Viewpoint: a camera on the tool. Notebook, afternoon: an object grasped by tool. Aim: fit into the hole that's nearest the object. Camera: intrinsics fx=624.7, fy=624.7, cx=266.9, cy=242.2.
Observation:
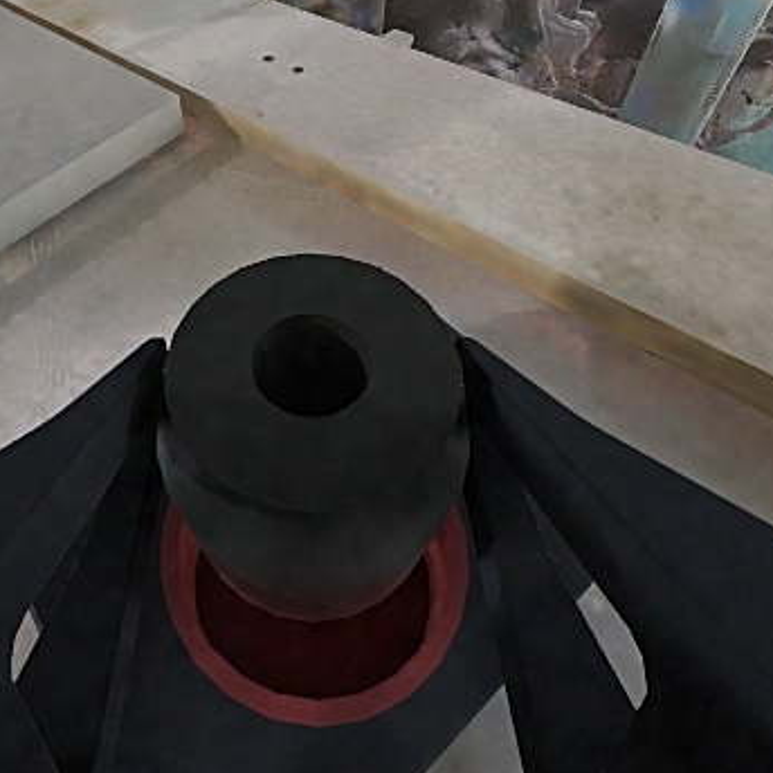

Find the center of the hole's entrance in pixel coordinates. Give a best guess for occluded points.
(312, 535)
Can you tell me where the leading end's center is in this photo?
(309, 486)
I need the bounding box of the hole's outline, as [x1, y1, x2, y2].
[178, 413, 449, 700]
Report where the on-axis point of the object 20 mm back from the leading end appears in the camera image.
(310, 441)
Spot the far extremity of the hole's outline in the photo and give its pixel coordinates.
(313, 413)
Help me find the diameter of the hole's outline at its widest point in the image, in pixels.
289 px
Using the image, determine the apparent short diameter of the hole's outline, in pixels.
269 px
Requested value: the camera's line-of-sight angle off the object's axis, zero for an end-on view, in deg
22°
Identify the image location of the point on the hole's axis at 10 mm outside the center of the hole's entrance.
(312, 516)
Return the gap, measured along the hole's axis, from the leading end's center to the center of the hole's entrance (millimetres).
1.1 mm
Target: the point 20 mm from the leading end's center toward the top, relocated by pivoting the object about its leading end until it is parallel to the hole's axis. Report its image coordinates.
(310, 441)
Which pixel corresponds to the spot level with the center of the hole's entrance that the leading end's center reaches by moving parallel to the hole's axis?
(309, 488)
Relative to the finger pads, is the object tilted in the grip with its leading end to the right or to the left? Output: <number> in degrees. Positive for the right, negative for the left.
0
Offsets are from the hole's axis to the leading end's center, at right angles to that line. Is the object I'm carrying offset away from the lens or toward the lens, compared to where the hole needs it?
It's offset away from the lens.
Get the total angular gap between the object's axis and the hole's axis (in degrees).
0°
